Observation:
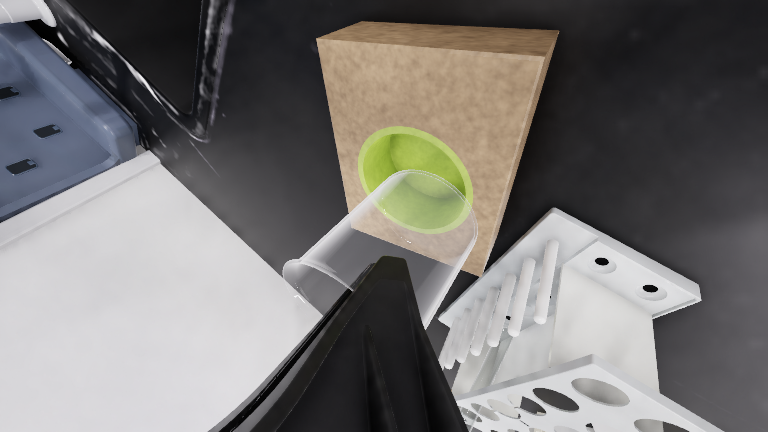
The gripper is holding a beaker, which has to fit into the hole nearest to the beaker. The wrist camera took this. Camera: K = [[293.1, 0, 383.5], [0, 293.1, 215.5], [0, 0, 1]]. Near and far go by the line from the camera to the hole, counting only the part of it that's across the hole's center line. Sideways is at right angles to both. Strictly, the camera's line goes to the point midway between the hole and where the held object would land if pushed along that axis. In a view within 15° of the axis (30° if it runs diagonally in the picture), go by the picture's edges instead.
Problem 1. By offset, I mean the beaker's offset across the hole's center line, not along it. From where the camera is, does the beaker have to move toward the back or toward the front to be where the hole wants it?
front
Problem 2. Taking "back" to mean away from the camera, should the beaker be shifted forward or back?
forward
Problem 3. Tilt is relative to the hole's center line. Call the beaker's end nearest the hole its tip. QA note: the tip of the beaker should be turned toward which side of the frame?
Left
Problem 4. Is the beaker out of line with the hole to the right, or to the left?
right
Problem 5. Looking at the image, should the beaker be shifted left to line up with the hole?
Yes
